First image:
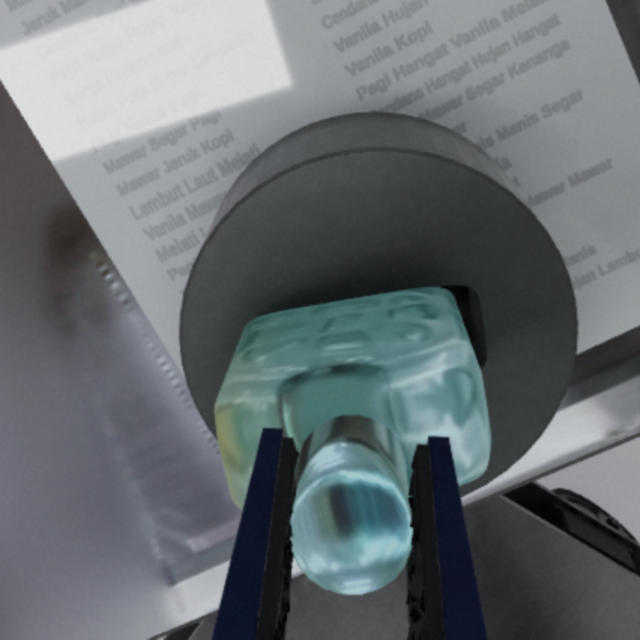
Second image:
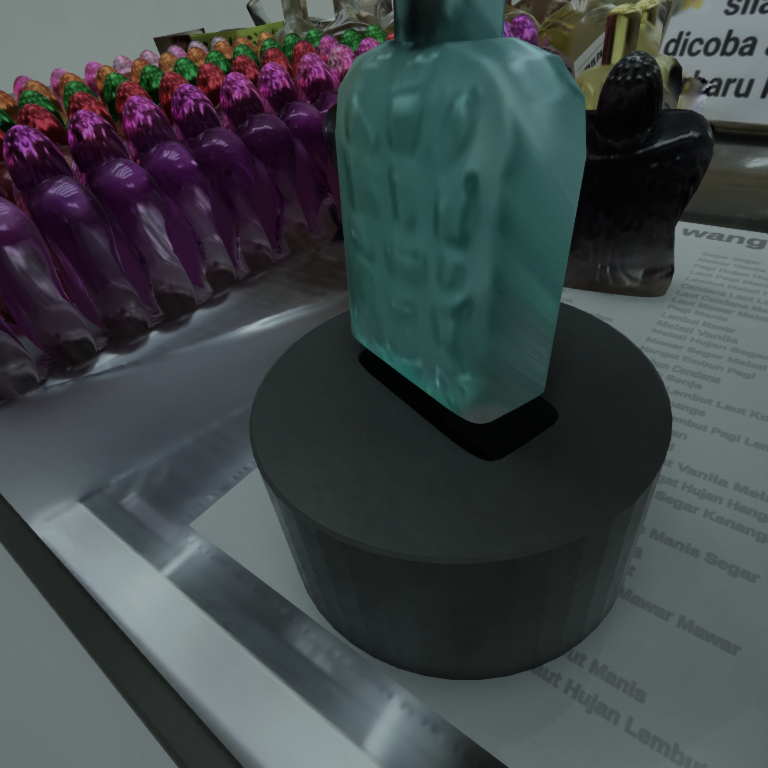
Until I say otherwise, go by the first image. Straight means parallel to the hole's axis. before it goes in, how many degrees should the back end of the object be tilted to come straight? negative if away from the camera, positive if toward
-5°
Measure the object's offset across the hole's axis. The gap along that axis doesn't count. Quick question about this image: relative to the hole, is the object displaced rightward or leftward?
It's displaced leftward.
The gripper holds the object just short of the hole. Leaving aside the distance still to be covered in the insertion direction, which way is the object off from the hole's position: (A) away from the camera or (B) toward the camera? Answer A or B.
B
